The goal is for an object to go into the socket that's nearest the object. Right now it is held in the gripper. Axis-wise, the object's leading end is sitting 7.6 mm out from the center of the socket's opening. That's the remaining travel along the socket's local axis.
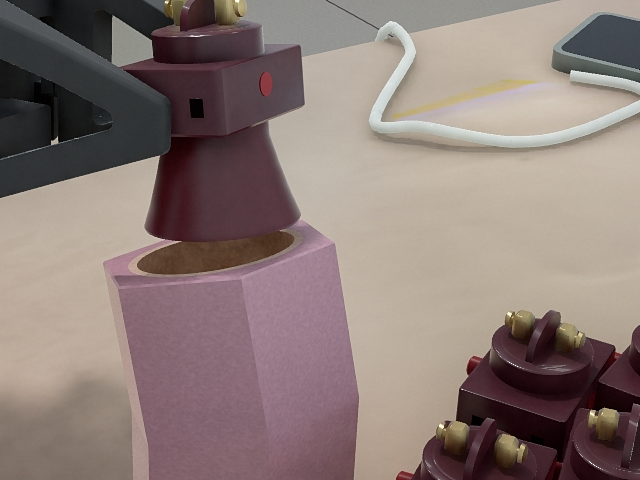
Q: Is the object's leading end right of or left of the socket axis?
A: Right
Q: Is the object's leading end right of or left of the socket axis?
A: Right
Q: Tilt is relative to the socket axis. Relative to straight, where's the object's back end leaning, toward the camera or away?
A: It's leaning toward the camera.
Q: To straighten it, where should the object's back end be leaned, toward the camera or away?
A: It should be leaned away from the camera.
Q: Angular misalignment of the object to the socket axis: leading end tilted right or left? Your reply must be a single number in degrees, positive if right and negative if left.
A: -5
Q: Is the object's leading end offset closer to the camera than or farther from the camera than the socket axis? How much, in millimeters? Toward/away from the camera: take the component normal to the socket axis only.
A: Farther, 1.6 mm
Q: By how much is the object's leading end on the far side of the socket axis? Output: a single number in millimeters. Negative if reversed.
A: 1.6
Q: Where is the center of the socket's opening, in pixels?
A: [215, 251]
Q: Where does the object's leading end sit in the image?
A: [223, 221]
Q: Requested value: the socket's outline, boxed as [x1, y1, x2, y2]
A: [136, 229, 294, 274]
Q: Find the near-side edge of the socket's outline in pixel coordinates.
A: [218, 269]
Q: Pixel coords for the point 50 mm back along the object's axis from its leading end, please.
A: [208, 44]
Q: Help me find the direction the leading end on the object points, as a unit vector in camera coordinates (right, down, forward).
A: [0.07, 0.97, 0.25]
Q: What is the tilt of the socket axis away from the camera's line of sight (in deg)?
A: 77°
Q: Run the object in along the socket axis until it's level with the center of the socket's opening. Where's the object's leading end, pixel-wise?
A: [227, 247]
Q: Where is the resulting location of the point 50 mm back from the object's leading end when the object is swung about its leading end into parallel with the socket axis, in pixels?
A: [192, 45]
